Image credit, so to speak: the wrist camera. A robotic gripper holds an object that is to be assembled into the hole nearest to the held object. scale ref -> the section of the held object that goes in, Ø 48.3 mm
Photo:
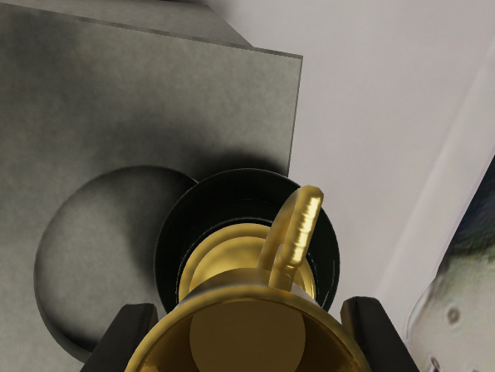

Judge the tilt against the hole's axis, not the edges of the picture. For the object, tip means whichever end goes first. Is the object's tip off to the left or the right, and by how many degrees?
The right, 15°
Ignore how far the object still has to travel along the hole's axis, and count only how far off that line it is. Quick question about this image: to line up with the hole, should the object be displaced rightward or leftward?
It should be displaced leftward.
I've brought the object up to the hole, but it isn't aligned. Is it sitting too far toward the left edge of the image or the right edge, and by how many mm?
The right edge, 26.8 mm
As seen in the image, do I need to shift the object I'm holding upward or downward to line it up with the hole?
downward
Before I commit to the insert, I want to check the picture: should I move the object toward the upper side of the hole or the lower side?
Move it toward the lower side in the picture.
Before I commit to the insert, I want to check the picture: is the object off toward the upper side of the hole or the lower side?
It's off toward the upper side in the picture.
